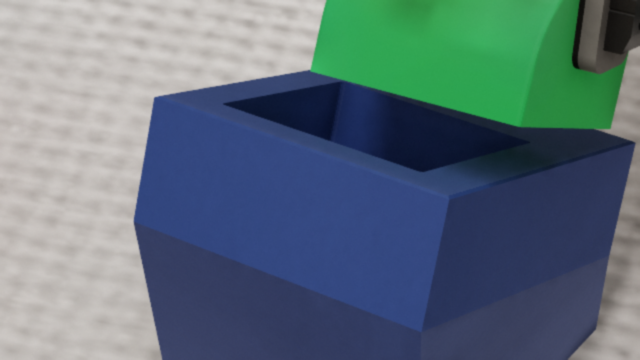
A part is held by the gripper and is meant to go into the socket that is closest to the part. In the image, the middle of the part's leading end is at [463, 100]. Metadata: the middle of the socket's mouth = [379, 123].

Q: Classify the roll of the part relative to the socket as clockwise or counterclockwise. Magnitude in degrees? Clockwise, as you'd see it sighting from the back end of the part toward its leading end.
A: Counterclockwise, 1 degree
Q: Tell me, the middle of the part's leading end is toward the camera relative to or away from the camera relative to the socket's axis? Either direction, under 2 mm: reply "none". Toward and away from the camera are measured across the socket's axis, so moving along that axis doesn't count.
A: Toward
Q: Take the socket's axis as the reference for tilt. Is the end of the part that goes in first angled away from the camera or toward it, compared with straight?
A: toward
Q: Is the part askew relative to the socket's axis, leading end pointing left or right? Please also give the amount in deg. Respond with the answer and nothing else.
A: Left, 1 degree
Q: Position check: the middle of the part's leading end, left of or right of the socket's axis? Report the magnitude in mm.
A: Right, 21.2 mm
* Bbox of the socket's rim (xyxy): [220, 81, 531, 172]
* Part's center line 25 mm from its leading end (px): [484, 9]
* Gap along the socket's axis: 14.7 mm
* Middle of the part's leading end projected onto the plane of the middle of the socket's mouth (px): [452, 152]
